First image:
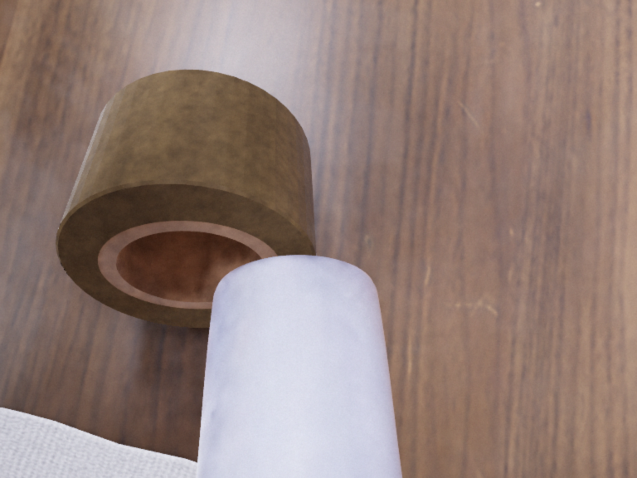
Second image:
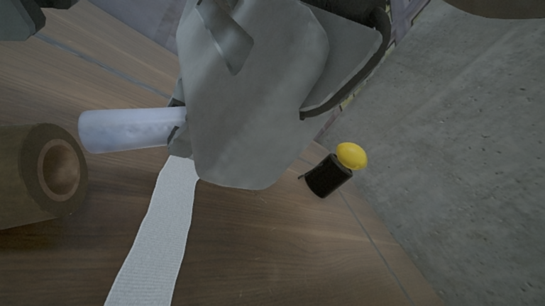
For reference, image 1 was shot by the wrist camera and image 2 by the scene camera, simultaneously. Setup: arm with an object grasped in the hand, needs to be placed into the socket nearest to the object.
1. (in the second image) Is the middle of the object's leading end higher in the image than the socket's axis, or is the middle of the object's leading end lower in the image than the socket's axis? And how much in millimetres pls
higher, 24 mm
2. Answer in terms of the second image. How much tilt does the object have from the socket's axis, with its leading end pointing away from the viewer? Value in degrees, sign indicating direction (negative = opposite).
0.5
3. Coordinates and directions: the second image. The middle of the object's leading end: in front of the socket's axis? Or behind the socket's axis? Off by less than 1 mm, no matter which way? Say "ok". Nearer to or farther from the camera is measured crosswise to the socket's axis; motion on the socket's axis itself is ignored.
behind
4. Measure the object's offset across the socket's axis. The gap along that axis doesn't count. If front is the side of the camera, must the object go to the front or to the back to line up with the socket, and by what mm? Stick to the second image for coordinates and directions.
To the front, 13 mm.
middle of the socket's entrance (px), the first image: [192, 270]
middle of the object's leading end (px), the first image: [296, 293]
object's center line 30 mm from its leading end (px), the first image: [299, 436]
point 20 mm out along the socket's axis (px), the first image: [182, 345]
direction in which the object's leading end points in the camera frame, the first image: [-0.05, -0.78, 0.62]
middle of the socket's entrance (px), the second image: [62, 169]
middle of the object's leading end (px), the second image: [90, 132]
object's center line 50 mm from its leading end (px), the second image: [166, 126]
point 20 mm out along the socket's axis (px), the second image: [100, 164]
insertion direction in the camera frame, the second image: [-0.90, 0.15, -0.40]
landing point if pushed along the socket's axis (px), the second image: [65, 134]
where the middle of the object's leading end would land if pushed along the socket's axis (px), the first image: [294, 245]
